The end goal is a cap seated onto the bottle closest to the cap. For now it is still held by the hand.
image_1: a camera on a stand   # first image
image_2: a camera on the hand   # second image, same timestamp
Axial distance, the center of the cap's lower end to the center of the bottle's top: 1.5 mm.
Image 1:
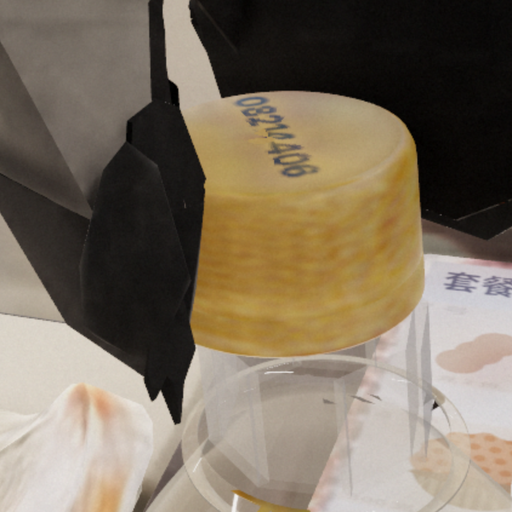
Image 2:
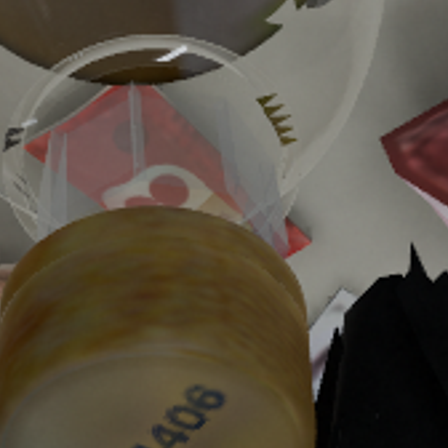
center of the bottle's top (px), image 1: x=312, y=318
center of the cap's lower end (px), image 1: x=280, y=285
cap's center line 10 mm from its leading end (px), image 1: x=273, y=200
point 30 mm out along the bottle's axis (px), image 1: x=293, y=51
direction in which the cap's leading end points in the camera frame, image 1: [0.15, 0.93, 0.35]
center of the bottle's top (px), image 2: x=162, y=270
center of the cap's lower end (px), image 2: x=153, y=321
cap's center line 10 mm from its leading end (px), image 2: x=154, y=399
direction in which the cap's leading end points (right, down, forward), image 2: [-0.04, -0.74, 0.67]
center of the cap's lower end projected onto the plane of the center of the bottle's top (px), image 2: x=153, y=311
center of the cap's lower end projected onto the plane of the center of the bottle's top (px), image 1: x=281, y=296
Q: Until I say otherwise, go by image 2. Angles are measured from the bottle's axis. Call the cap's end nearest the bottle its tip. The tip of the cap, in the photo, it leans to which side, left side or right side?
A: right
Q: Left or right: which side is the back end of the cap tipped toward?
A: Left
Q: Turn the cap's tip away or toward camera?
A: away
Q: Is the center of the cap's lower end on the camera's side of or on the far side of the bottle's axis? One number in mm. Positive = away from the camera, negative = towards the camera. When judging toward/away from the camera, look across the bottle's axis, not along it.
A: 5.1
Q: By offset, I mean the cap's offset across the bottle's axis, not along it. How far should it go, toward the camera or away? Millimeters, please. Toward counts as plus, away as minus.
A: +5.1 mm
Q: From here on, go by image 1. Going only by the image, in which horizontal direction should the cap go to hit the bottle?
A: Rightward
